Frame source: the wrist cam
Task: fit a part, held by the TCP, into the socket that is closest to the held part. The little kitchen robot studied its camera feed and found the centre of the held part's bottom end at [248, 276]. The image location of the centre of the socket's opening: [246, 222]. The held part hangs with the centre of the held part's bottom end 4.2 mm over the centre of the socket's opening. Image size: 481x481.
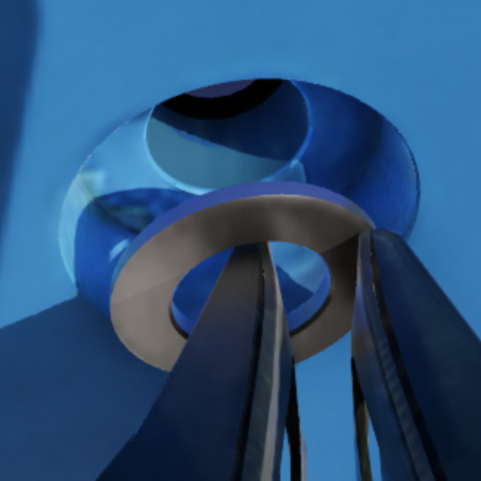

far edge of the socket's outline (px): [265, 338]
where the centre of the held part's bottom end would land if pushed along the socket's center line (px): [243, 246]

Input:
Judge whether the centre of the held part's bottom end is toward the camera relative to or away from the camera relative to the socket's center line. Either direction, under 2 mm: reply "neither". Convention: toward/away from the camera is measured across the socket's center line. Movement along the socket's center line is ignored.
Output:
away

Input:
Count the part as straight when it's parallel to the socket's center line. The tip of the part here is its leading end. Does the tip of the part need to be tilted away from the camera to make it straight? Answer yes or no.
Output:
yes

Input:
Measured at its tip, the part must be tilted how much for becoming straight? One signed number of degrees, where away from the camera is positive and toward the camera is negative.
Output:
+3°

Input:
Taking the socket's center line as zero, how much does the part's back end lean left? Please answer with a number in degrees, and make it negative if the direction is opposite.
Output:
-1

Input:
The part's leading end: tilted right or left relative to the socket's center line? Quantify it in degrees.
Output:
left, 1 degree
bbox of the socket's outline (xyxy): [60, 77, 418, 343]
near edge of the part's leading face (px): [232, 183]
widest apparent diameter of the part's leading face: 276 px
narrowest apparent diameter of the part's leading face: 174 px
